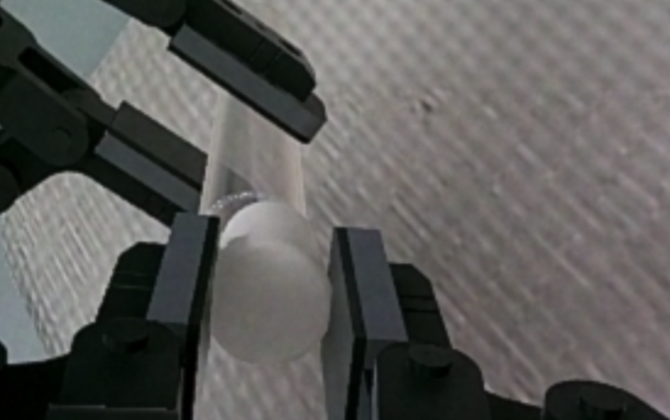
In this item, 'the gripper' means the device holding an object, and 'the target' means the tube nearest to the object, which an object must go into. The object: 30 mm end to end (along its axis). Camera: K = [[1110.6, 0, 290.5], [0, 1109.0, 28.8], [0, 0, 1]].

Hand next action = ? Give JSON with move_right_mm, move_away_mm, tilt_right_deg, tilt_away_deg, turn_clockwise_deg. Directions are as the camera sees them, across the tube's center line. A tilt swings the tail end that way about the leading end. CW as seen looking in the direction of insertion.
{"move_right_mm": -2.9, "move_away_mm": 0.9, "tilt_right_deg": 0, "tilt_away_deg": 5, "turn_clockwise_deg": 0}
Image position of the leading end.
[268, 245]
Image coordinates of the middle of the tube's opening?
[251, 247]
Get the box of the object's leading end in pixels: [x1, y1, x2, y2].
[221, 199, 315, 291]
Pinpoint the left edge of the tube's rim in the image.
[200, 246]
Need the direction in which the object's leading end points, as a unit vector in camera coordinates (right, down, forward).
[-0.02, -0.10, 0.99]
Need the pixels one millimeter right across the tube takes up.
5.7
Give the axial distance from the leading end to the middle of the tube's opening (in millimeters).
1.2 mm
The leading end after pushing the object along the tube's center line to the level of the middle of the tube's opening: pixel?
[268, 242]
